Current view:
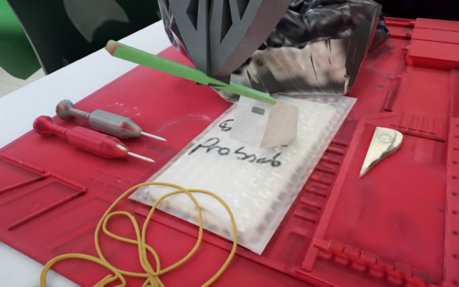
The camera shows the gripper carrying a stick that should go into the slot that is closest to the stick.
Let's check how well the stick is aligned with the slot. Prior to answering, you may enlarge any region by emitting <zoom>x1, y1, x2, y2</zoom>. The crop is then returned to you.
<zoom>220, 40, 320, 140</zoom>
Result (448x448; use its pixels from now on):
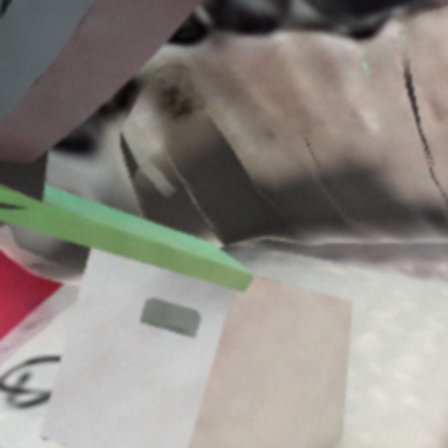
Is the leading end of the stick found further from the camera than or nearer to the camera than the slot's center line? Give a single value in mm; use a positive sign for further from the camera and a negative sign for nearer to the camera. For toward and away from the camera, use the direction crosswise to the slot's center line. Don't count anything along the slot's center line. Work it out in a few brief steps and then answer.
Leading end at (231, 268), slot at (170, 317)
Gap along the axis ≈ 1.1 mm
Pushed straight in, it lands at (233, 269)
Its miss has a component of 51.5 px nearer to the camera
Scale that way ≈ 7.75 px/mm
Offset = 51.5 / 7.75 = 6.6 mm
Answer: -6.6
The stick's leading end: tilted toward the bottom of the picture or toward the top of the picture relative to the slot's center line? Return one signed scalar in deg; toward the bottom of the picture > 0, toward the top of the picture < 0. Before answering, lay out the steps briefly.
Leading end at (231, 268)
50 mm back along its center line: (77, 219)
If it were straight, that would be at (68, 226)
The difference has a component of 8.6 px toward the top of the picture
At about 11.01 px/mm, that's 8.6 / 11.01 = 0.8 mm
Its tail end leans asin(0.8 / 50) = 1° that way, so its leading end points toward the bottom of the picture
Answer: 1
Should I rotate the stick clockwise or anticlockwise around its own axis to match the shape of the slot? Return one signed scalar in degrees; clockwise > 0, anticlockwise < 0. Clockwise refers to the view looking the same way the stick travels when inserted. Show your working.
Across its leading end, its midline runs from (224, 277) to (237, 259)
Matched to the slot, that would run from (227, 279) to (234, 258)
So it's rolled about 21° clockwise
Answer: -21
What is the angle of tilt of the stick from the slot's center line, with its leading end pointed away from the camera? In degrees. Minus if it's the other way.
1
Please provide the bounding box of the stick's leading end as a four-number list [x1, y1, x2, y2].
[206, 250, 254, 290]
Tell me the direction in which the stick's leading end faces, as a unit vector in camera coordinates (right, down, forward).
[0.39, -0.02, 0.92]
